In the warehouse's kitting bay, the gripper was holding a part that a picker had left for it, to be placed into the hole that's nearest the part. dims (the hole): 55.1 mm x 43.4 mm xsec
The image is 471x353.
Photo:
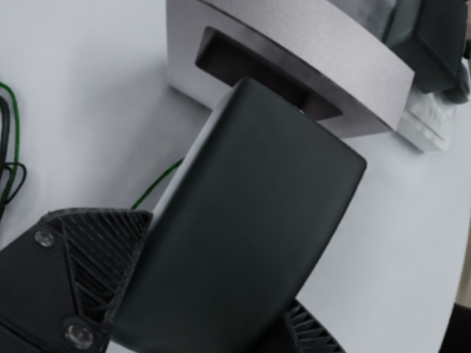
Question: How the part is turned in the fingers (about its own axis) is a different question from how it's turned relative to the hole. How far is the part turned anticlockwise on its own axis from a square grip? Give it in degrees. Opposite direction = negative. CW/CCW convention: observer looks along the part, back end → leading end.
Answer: 0

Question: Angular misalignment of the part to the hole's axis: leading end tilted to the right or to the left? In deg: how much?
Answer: 0 deg

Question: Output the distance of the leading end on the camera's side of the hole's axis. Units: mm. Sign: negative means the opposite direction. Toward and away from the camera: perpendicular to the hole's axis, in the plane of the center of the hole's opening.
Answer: 7.8

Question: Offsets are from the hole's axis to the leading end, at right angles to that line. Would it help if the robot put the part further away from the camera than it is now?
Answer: Yes

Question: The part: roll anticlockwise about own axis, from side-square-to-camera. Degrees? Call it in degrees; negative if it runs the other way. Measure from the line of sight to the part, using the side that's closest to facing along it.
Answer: -17

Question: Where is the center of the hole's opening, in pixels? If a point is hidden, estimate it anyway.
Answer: (260, 84)

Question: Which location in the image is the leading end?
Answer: (290, 123)

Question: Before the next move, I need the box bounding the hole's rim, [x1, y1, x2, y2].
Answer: [194, 22, 346, 128]

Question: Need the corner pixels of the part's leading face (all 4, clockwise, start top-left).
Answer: (245, 70), (370, 158), (318, 158), (223, 96)

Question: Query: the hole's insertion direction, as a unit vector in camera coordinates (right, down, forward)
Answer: [0.50, -0.86, 0.05]

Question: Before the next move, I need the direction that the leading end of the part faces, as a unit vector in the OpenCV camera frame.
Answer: [0.50, -0.86, 0.04]

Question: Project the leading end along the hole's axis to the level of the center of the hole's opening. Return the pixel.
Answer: (303, 98)
